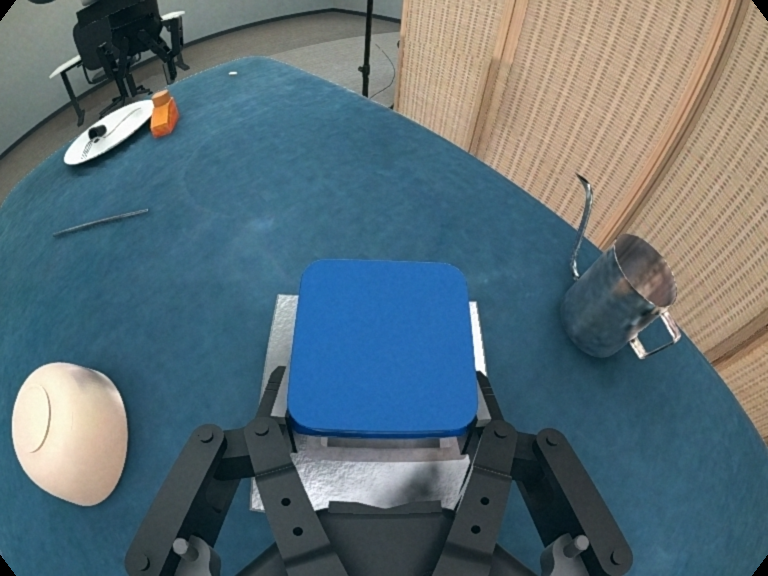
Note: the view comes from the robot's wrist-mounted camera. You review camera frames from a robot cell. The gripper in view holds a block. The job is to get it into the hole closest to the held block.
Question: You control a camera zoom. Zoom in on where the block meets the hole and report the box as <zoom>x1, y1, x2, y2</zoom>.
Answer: <zoom>200, 270, 470, 540</zoom>
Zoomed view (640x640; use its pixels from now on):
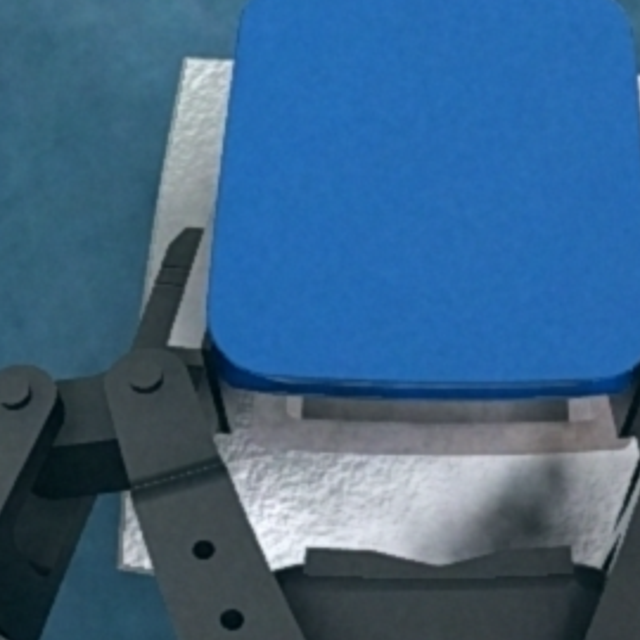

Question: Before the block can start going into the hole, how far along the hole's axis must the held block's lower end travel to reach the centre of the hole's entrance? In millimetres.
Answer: 5 mm

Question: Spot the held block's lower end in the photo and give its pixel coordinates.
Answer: [422, 250]

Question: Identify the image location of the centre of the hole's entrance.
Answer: [445, 275]

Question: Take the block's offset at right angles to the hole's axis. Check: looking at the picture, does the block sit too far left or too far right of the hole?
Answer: Too far left

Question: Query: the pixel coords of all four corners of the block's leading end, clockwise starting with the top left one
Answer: [284, 106], [564, 114], [576, 398], [263, 394]

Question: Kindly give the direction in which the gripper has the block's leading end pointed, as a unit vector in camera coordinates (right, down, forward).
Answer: [-0.05, 0.47, 0.88]

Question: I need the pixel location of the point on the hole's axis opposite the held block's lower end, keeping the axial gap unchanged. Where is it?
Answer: [447, 268]

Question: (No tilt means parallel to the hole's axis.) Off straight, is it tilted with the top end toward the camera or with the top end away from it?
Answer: Top toward

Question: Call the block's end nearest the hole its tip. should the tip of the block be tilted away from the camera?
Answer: no

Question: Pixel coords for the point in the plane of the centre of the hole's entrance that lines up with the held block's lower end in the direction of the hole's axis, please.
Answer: [421, 258]

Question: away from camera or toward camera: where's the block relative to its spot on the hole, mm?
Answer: away from camera, 3 mm

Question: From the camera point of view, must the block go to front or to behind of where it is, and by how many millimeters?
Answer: To front, 3 mm
